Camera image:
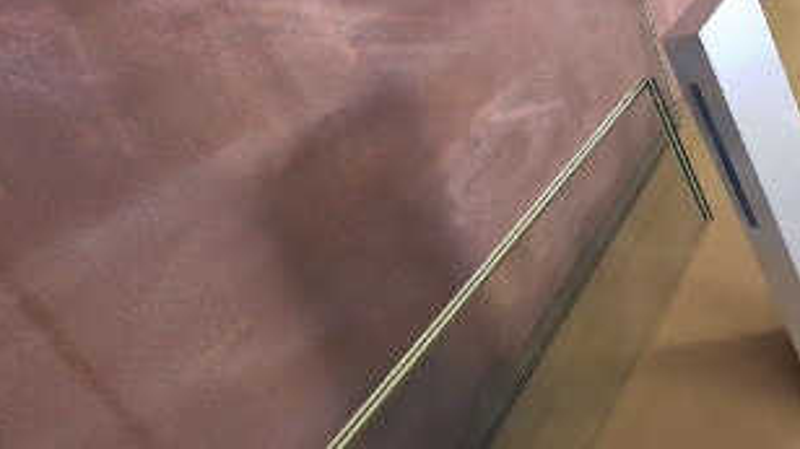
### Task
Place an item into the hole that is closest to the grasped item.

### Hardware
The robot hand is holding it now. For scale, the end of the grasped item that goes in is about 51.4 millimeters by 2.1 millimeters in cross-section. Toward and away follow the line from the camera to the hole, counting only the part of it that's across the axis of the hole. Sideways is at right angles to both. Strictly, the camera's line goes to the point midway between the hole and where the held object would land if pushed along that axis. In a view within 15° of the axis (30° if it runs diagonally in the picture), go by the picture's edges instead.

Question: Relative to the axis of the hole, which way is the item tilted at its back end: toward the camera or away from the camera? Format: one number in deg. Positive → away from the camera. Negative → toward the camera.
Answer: -1
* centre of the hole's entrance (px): [725, 159]
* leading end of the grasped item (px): [682, 148]
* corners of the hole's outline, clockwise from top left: [688, 84], [697, 83], [759, 227], [750, 227]
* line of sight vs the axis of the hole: 45°
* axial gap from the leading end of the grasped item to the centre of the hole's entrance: 3.6 mm
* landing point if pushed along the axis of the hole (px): [687, 141]
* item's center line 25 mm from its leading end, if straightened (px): [645, 206]
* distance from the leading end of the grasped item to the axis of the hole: 12.2 mm
